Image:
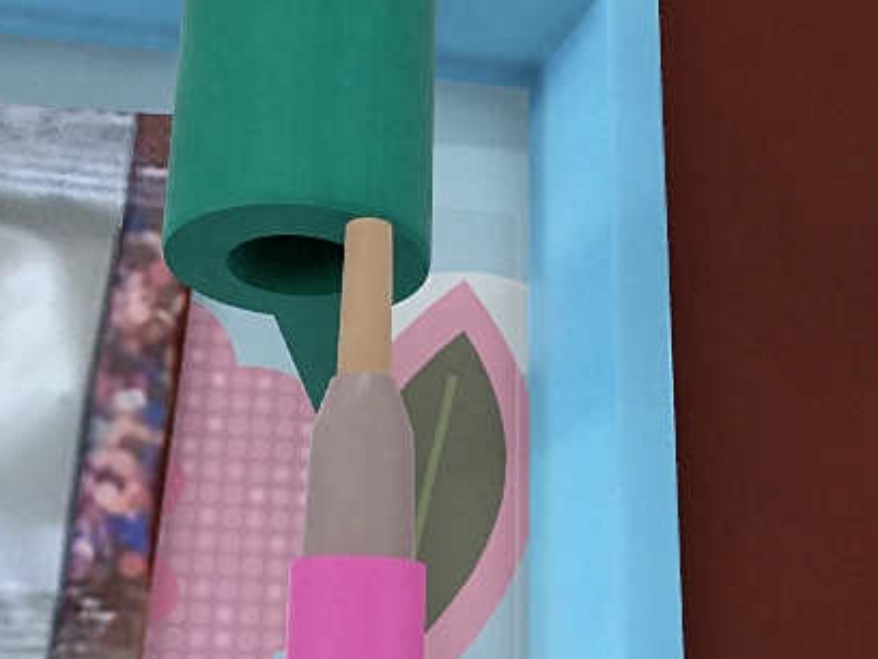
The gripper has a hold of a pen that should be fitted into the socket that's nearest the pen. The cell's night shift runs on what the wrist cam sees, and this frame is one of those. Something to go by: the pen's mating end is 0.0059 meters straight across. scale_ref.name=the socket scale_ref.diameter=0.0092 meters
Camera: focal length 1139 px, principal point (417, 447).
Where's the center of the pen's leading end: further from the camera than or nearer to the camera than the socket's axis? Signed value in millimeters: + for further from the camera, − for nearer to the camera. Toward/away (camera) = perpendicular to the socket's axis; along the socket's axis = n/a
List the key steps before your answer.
Leading end at (369, 227), socket at (297, 267)
Gap along the axis ≈ 2.0 mm
Pushed straight in, it lands at (370, 195)
Its miss has a component of 75.4 px nearer to the camera
Scale that way ≈ 7.48 px/mm
Offset = 75.4 / 7.48 = 10.1 mm
So: -10.1
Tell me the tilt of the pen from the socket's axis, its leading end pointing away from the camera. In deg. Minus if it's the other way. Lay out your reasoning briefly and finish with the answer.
Leading end at (369, 227)
20 mm back along its center line: (357, 583)
If it were straight, that would be at (356, 580)
The difference has a component of 3.7 px further from the camera
At about 3.21 px/mm, that's 3.7 / 3.21 = 1.2 mm
Its back end leans asin(1.2 / 20) = 3° that way, so its leading end points nearer to the camera
So: -3
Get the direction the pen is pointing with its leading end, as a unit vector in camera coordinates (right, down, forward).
[0.02, -0.98, 0.22]
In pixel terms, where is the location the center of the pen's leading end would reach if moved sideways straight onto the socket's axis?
(295, 295)
